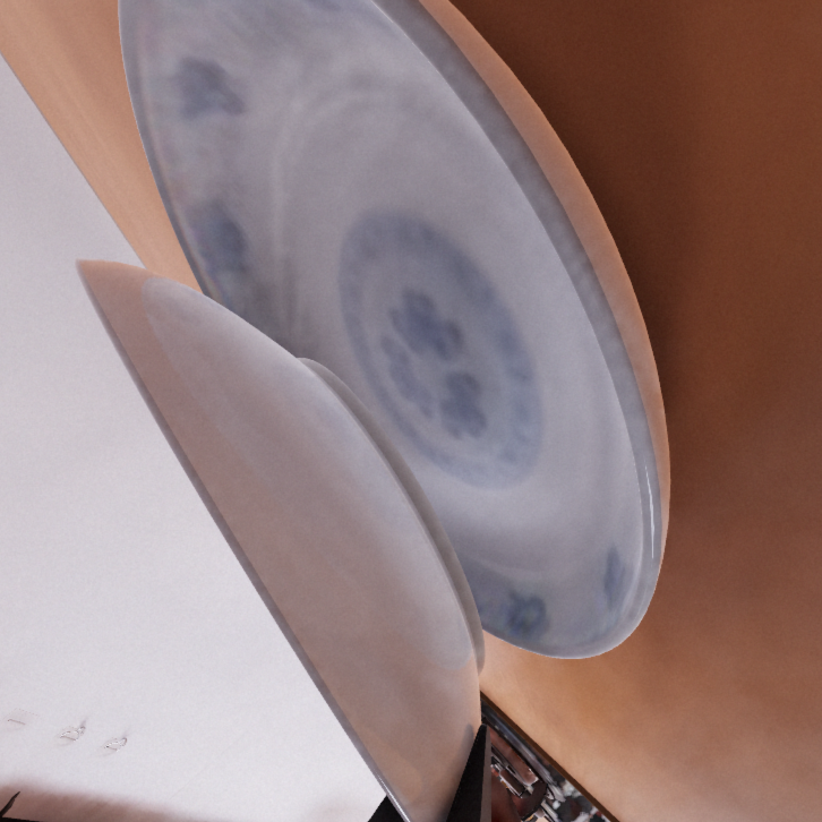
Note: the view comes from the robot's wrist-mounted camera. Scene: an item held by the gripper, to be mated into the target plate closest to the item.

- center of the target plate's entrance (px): (359, 437)
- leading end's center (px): (377, 532)
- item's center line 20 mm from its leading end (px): (332, 558)
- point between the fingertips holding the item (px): (472, 719)
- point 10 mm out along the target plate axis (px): (337, 454)
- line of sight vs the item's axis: 77°
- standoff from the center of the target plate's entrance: 12.9 mm
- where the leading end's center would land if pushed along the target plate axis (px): (402, 511)
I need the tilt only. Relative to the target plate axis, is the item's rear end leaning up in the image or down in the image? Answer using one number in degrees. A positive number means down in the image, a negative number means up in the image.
-10
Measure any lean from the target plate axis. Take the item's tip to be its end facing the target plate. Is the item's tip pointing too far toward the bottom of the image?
Yes
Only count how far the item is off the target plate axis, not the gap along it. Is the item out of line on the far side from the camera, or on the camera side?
On the far side from the camera, 14.3 mm.
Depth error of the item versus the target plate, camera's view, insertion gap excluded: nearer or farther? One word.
farther
